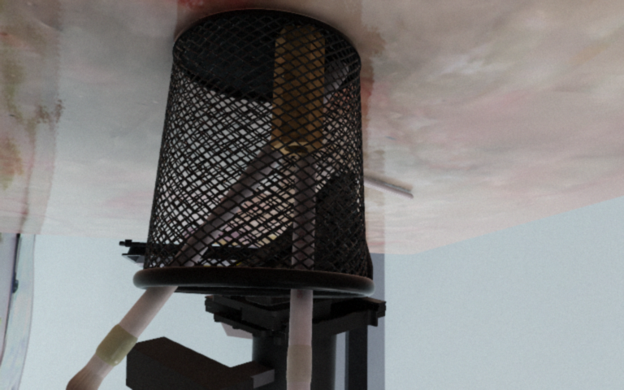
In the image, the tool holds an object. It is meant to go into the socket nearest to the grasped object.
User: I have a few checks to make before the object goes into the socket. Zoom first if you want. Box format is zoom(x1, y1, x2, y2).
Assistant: zoom(270, 120, 370, 220)
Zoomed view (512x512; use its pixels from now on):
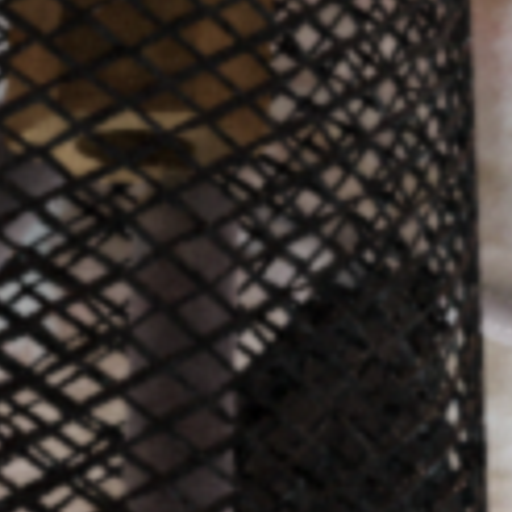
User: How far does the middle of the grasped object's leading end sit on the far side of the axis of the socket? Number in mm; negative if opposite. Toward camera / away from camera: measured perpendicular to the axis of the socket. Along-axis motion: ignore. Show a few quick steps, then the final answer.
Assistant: Leading end at [187, 176], socket at [135, 148]
Gap along the axis ≈ 0.8 mm
Pushed straight in, it lands at [188, 164]
Its miss has a component of 14.6 px further from the camera
Scale that way ≈ 4.33 px/mm
Offset = 14.6 / 4.33 = 3.4 mm
Answer: 3.4
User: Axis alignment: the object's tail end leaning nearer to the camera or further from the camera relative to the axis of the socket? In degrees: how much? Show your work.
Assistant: If it were straight, the object would be seen about 73° from end-on
It's seen about 61° from end-on
Its tail end leans 73 - 61 = 12° nearer to the camera, so its leading end points further from the camera
Answer: 12° nearer
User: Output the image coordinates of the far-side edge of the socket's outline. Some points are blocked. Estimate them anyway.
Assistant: [135, 166]
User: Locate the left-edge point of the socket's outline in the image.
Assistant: [74, 145]
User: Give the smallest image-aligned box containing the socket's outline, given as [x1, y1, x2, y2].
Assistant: [74, 128, 196, 166]
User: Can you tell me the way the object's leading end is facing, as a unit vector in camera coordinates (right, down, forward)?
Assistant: [0.02, -0.91, 0.42]
